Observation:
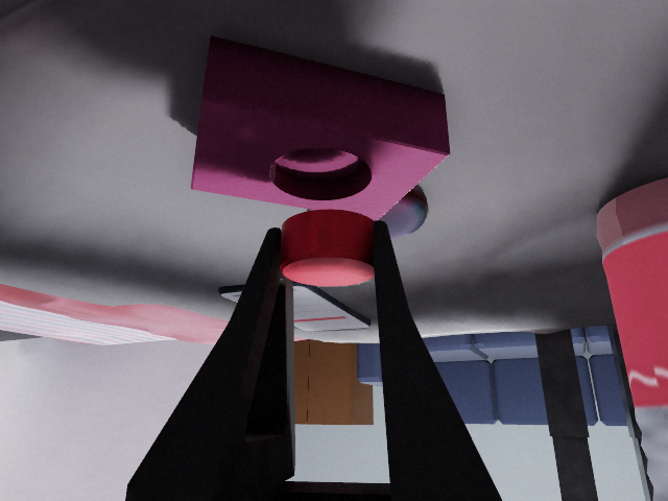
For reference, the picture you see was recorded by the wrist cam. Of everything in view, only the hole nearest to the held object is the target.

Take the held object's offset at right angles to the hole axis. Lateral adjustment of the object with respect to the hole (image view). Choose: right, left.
Left
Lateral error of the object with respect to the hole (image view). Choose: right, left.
Right
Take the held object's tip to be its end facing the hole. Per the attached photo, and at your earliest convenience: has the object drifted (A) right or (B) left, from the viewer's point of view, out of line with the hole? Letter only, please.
A
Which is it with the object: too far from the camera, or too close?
Too far from the camera, 5.2 mm.
